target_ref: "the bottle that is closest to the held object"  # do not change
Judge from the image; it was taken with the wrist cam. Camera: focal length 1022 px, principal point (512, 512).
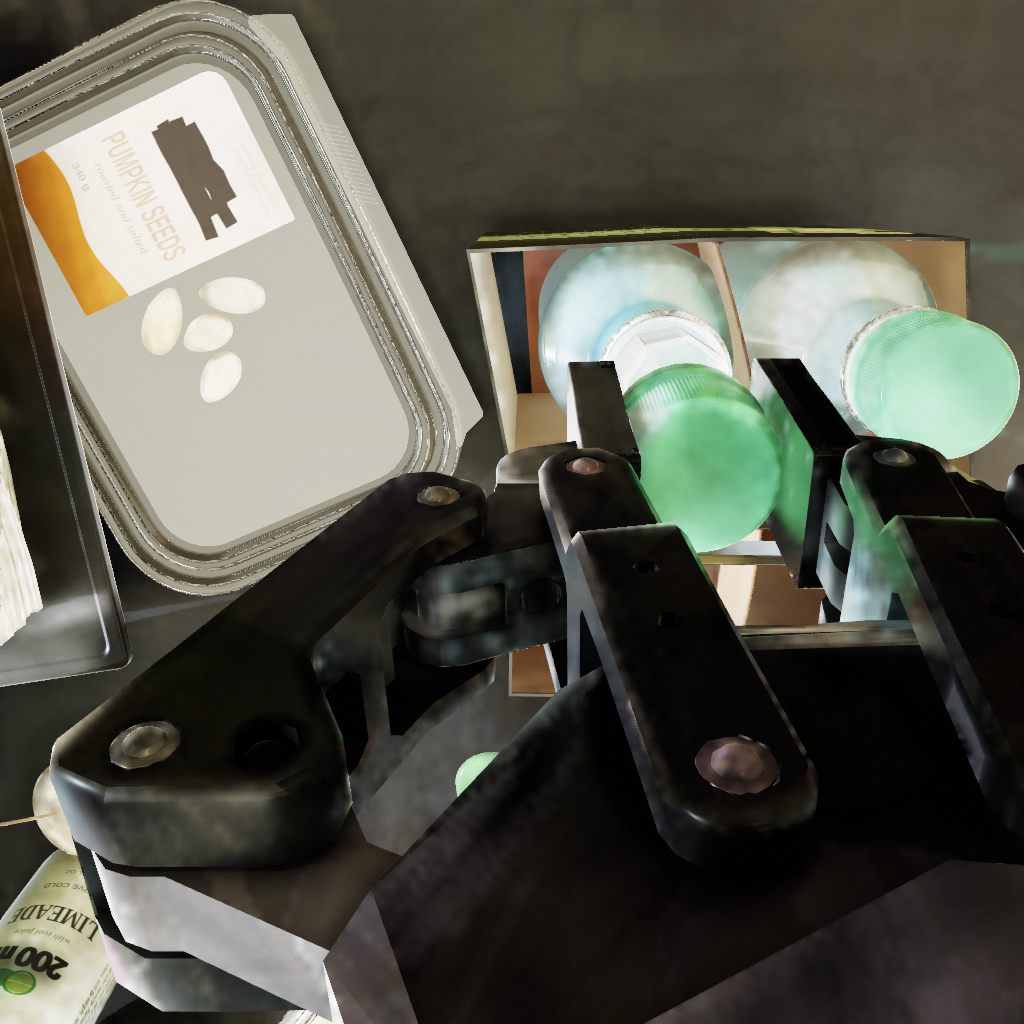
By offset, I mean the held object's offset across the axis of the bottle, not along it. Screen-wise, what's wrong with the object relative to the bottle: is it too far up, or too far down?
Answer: It's too far down on the screen.
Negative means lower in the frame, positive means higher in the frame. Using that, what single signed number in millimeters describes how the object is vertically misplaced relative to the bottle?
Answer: -3.9 mm
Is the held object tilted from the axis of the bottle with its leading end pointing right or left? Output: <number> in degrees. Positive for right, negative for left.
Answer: -2
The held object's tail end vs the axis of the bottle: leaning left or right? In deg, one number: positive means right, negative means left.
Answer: 2
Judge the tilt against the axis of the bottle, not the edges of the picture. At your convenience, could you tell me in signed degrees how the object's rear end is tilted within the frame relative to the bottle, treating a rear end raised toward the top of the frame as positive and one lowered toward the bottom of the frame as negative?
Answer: -8°
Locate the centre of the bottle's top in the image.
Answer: (676, 393)
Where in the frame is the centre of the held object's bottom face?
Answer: (681, 435)
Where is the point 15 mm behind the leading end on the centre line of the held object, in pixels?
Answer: (698, 470)
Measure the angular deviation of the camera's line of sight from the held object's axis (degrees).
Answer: 23 degrees
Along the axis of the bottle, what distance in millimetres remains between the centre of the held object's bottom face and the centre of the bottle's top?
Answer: Unclear from nearly end-on: roughly 1 to 20 mm. A look from the side would settle it.
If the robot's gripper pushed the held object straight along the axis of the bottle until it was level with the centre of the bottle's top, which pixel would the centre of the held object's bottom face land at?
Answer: (668, 414)
